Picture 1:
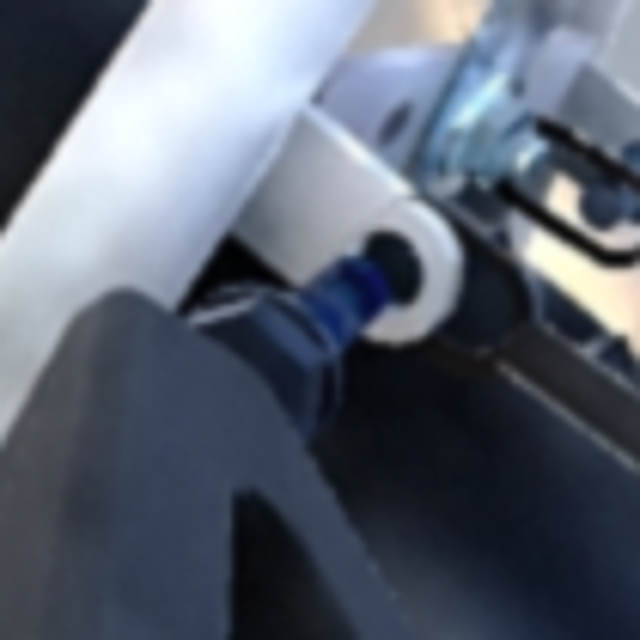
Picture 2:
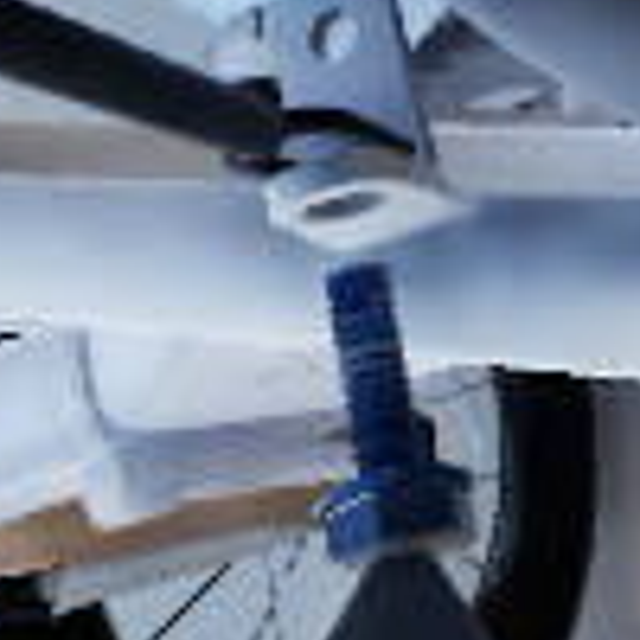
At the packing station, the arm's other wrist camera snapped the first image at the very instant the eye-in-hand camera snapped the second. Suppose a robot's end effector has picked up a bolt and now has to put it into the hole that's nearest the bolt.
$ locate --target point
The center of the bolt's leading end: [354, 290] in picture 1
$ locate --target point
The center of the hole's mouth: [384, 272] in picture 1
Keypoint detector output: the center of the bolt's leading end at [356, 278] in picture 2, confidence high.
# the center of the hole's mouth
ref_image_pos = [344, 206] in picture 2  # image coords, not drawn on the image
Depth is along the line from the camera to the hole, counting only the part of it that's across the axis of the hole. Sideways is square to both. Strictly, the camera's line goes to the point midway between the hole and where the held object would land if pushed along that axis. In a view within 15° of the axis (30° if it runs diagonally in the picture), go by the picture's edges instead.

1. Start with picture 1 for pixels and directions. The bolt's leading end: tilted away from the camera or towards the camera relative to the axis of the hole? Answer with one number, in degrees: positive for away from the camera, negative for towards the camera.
2
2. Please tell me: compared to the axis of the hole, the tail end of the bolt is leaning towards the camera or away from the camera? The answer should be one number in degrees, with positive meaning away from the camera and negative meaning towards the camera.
-2
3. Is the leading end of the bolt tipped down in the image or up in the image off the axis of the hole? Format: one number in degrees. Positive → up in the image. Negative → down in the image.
8
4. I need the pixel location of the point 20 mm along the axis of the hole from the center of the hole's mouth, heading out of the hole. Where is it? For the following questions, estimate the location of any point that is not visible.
[261, 323]
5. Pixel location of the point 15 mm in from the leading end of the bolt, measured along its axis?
[276, 355]
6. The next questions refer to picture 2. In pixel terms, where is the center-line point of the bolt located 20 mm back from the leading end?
[401, 528]
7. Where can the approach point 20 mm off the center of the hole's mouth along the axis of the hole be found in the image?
[393, 449]
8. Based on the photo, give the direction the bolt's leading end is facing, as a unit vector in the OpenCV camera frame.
[-0.19, -0.83, 0.53]
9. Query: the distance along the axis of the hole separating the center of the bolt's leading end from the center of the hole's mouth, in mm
6.3 mm
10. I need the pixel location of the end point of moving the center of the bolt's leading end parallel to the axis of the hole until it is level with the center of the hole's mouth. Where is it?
[341, 205]
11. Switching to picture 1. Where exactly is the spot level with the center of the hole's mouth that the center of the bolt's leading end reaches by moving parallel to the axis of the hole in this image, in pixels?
[389, 275]
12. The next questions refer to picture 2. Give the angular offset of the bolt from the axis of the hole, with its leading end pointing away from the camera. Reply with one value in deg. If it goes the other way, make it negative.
8
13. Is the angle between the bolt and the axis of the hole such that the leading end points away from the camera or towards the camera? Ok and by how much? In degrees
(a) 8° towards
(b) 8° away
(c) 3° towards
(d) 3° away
b
